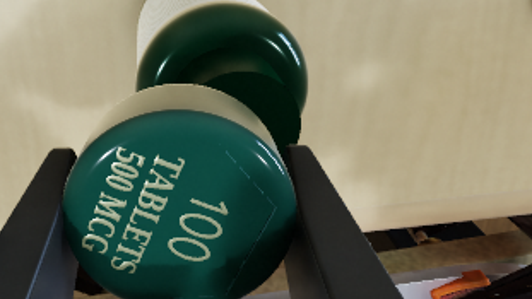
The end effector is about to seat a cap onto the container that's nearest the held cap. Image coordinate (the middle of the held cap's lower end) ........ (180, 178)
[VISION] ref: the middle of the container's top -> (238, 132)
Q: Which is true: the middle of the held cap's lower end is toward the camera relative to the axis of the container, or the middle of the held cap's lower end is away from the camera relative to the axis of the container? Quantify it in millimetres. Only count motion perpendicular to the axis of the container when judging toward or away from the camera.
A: toward, 5.0 mm

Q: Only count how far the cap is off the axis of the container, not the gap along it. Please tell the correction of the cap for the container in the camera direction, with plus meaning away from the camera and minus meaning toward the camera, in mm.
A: +5.0 mm

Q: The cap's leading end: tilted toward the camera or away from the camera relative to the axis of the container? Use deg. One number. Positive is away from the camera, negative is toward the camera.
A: 5

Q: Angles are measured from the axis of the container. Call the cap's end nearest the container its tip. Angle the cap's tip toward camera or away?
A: toward

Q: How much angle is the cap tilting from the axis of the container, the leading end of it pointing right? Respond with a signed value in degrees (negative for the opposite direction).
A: 4

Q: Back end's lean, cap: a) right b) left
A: b
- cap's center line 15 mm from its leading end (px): (178, 217)
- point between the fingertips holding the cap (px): (171, 158)
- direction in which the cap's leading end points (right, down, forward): [0.03, -0.41, 0.91]
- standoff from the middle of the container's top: 22.1 mm
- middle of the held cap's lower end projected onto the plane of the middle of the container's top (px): (173, 130)
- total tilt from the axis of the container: 6 degrees
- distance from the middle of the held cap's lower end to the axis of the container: 15.7 mm
